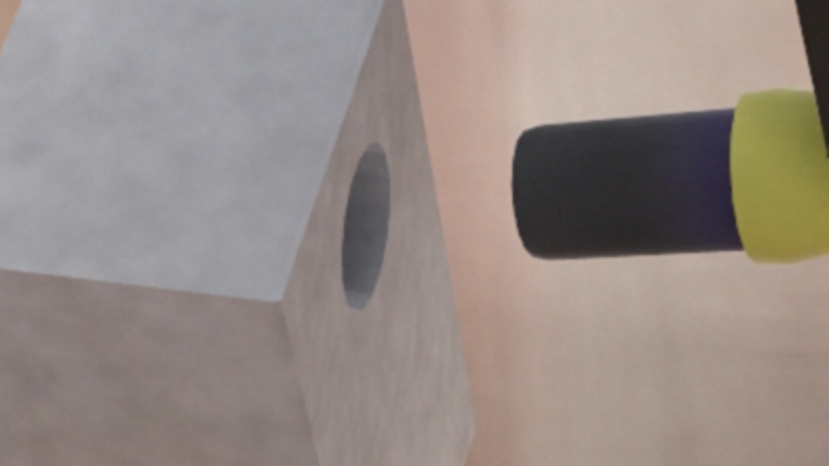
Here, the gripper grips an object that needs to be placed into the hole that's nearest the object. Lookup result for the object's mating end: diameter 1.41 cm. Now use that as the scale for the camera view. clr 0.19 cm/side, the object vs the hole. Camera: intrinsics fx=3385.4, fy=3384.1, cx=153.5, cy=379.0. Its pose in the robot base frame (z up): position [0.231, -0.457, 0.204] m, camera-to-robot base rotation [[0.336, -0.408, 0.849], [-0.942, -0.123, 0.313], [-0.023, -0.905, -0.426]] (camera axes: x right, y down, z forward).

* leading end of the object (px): (531, 193)
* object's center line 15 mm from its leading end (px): (674, 183)
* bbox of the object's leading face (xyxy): [510, 126, 552, 260]
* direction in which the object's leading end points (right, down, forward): [-0.91, 0.05, 0.41]
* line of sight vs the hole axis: 75.0°
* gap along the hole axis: 18 mm
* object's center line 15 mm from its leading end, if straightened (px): (677, 209)
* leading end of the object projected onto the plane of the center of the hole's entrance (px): (364, 175)
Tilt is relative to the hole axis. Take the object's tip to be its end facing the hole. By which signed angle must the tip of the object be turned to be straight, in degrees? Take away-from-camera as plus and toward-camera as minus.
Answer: -5.8°
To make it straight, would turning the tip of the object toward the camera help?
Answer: Yes
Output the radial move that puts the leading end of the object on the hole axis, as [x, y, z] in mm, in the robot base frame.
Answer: [0.7, 0.0, -6.2]
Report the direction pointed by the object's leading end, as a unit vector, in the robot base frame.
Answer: [0.02, 0.98, -0.20]
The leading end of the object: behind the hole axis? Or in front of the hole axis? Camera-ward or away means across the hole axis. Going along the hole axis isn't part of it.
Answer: in front
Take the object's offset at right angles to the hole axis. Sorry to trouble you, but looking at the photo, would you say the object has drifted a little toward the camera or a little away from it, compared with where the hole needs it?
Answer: toward
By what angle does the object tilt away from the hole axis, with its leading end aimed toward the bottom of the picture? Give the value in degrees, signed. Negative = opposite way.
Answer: 9.8
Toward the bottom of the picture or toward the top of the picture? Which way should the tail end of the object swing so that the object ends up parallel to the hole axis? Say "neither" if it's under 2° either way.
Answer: down
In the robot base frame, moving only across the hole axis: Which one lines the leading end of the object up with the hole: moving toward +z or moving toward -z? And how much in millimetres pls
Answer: 6 mm -z
